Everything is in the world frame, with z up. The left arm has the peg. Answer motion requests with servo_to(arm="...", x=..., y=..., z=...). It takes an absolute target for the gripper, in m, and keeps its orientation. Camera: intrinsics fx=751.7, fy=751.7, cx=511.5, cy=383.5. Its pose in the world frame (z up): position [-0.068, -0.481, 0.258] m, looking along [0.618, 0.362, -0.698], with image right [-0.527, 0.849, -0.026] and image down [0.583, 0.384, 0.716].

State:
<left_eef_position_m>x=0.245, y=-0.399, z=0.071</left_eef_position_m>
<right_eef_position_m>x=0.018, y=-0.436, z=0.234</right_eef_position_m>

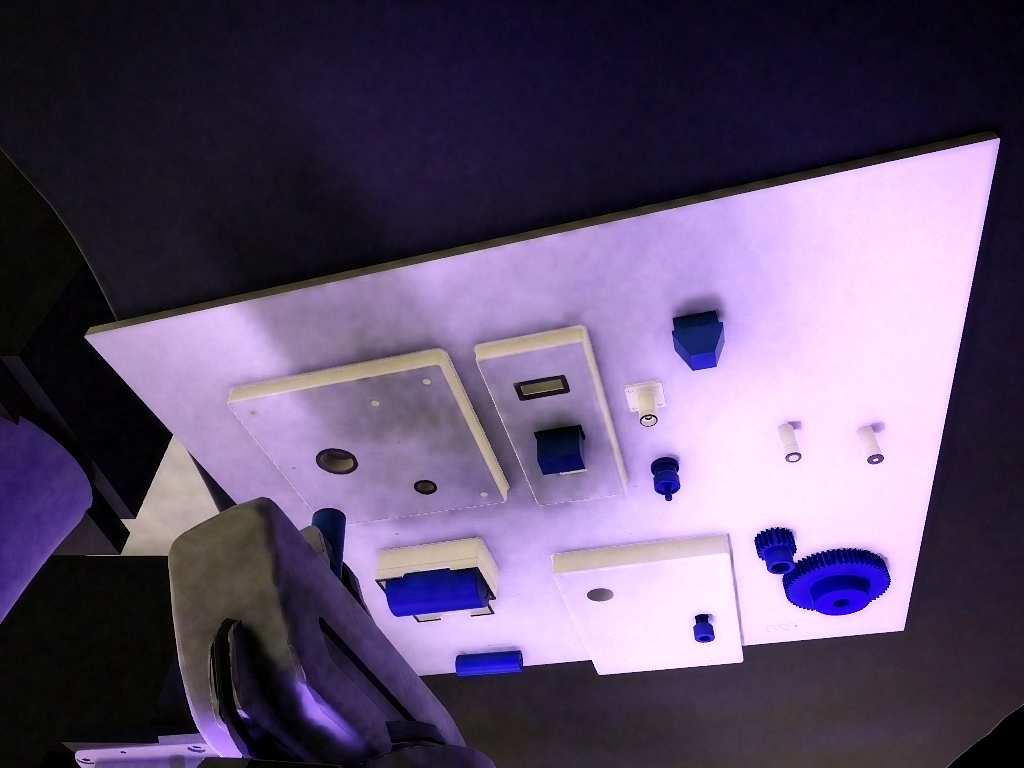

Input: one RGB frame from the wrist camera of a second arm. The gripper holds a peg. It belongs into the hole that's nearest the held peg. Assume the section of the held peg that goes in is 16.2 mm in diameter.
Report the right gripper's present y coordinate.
-0.436 m

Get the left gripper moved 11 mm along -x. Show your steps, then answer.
Now at x=0.245, y=-0.399, z=0.071
Move by x=-0.011, y=0.000, z=0.000
x: 0.245 - 0.011 = 0.234
y: -0.399 + 0.000 = -0.399
z: 0.071 + 0.000 = 0.071
Final answer: servo_to(arm="left", x=0.234, y=-0.399, z=0.071)
